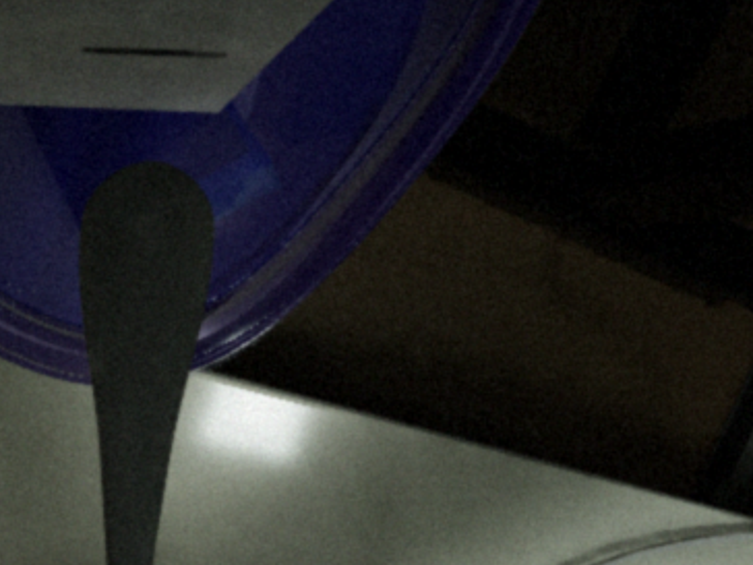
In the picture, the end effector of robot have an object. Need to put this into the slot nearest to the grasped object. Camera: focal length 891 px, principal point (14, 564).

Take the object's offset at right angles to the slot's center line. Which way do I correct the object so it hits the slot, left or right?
left
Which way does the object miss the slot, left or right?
right
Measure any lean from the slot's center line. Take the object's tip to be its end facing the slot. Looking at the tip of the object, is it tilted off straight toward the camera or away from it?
Away
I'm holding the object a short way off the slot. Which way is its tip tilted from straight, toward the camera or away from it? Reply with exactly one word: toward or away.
away
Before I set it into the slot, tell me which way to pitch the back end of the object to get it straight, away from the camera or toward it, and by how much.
Away from the camera by 2°
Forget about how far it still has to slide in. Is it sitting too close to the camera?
Yes
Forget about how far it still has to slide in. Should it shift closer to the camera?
No
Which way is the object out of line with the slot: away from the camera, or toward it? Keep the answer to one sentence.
It is out of line toward the camera.
